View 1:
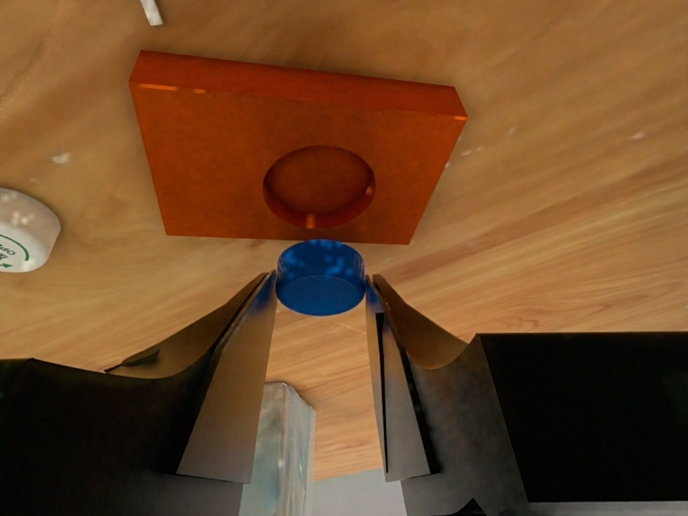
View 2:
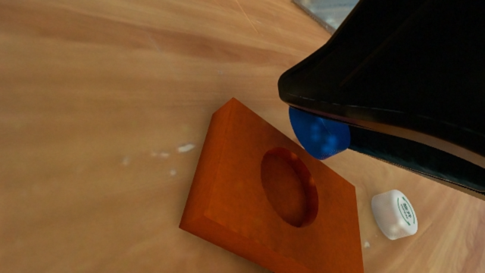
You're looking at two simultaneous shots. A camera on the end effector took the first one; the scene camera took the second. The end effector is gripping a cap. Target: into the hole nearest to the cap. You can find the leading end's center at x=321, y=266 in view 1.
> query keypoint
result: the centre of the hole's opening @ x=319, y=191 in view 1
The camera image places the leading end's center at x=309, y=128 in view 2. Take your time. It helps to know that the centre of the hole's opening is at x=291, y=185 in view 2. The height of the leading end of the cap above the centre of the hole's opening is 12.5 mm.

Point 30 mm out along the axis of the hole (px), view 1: x=325, y=267
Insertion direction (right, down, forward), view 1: [-0.09, -0.80, 0.60]
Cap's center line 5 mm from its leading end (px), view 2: x=319, y=124
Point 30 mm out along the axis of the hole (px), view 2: x=351, y=158
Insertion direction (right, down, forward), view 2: [-0.64, 0.43, 0.63]
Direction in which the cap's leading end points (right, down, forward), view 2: [-0.69, 0.40, 0.60]
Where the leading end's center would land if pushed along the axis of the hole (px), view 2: x=289, y=140
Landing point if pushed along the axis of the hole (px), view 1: x=319, y=239
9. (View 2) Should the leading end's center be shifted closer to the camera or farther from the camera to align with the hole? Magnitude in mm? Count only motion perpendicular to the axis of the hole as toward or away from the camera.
Closer, 15.6 mm
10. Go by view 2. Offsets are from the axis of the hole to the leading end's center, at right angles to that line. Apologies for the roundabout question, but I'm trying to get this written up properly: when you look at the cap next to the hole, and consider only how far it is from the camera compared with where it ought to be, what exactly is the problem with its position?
It's too far from the camera
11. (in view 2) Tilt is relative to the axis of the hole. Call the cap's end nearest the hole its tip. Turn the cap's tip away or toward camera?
away
